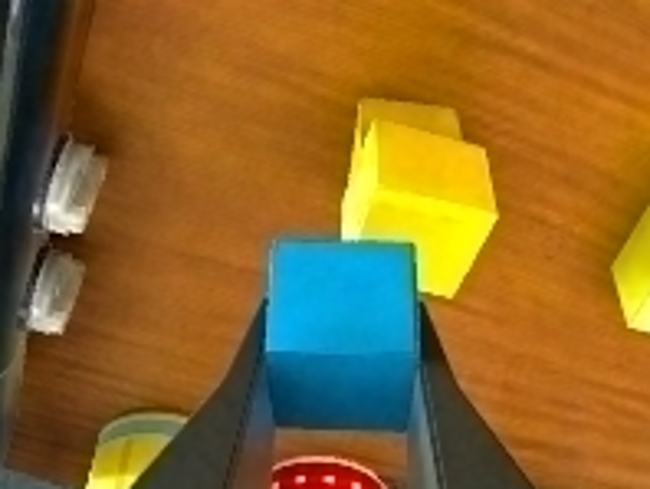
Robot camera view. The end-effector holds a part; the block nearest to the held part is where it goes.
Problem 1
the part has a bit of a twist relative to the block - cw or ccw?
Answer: ccw
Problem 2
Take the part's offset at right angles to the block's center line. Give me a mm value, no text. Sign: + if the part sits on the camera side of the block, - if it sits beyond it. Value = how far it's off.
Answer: 6.8
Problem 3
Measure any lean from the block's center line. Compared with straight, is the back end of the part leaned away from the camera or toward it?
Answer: Away from the camera
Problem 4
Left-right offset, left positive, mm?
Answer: 17.0 mm
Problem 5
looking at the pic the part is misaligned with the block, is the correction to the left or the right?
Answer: to the right
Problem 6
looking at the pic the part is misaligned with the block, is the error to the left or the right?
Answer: to the left
